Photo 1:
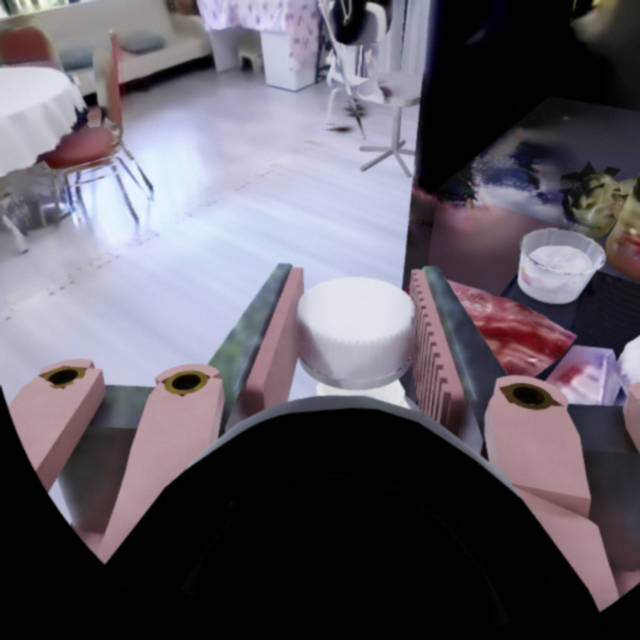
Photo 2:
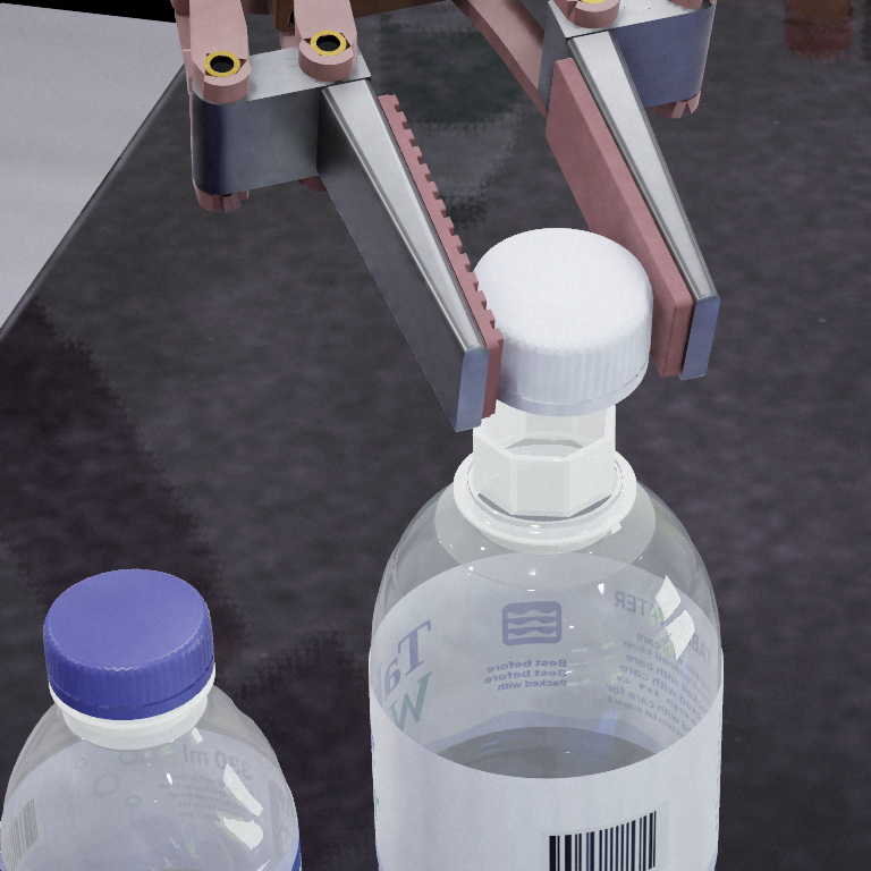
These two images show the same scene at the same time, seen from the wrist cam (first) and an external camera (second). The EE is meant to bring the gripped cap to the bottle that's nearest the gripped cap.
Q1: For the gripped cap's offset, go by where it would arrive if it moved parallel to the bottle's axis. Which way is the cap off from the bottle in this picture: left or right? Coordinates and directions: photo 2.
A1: right

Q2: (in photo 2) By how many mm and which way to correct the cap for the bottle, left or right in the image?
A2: 2.2 mm left

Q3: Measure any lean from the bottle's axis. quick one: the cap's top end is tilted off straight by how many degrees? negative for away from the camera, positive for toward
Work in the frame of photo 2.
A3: +9°

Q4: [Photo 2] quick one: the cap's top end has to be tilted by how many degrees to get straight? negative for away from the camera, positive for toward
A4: -9°

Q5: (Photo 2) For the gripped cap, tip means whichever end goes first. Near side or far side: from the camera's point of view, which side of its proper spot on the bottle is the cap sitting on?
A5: Near side

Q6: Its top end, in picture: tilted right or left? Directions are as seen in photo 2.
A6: right

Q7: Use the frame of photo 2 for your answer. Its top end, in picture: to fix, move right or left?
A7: left
